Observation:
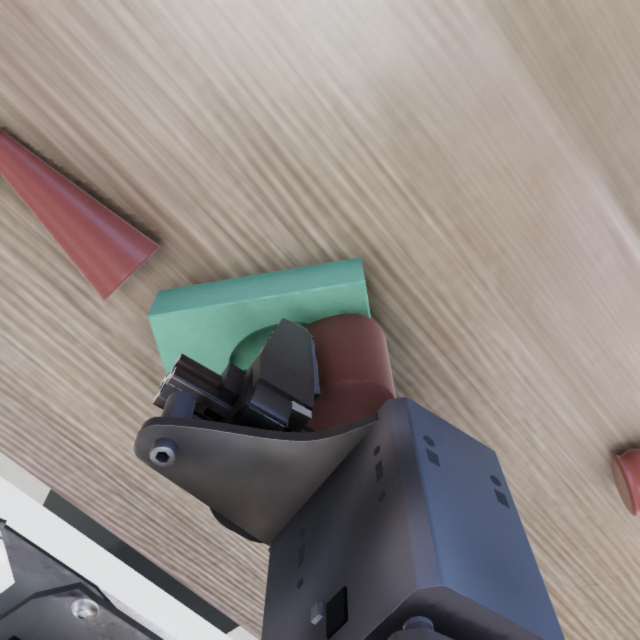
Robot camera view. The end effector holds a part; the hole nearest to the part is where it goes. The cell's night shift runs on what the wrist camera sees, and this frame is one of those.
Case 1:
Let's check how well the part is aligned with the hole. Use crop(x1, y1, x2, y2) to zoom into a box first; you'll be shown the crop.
crop(150, 120, 520, 490)
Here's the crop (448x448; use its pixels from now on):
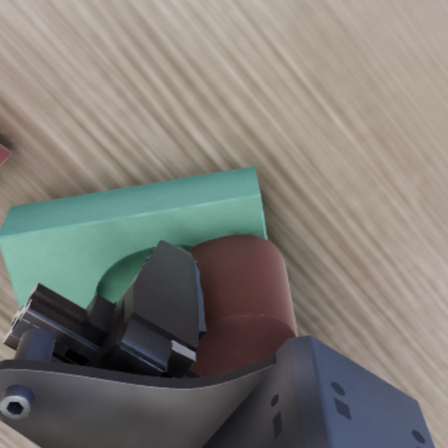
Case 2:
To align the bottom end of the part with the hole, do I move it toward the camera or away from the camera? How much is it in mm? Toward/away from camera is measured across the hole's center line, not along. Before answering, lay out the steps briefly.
Leading end at (224, 296), hole at (158, 309)
Gap along the axis ≈ 1.8 mm
Pushed straight in, it lands at (224, 293)
Its miss has a component of 14.5 px toward the camera
Scale that way ≈ 3.09 px/mm
Offset = 14.5 / 3.09 = 4.7 mm
=> 4.7 mm away
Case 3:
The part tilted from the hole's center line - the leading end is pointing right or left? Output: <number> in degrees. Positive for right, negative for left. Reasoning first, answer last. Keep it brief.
Leading end at (224, 296)
30 mm back along its center line: (230, 360)
If it were straight, that would be at (230, 361)
The difference has a component of 0.3 px left
At about 4.17 px/mm, that's 0.3 / 4.17 = 0.1 mm
Its back end leans asin(0.1 / 30) = 0° that way
=> 0
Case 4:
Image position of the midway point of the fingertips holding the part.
(227, 324)
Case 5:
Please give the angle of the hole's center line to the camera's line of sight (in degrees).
32
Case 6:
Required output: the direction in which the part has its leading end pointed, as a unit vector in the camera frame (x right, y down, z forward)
[-0.02, -0.45, 0.89]
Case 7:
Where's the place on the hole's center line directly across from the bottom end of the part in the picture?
(158, 312)
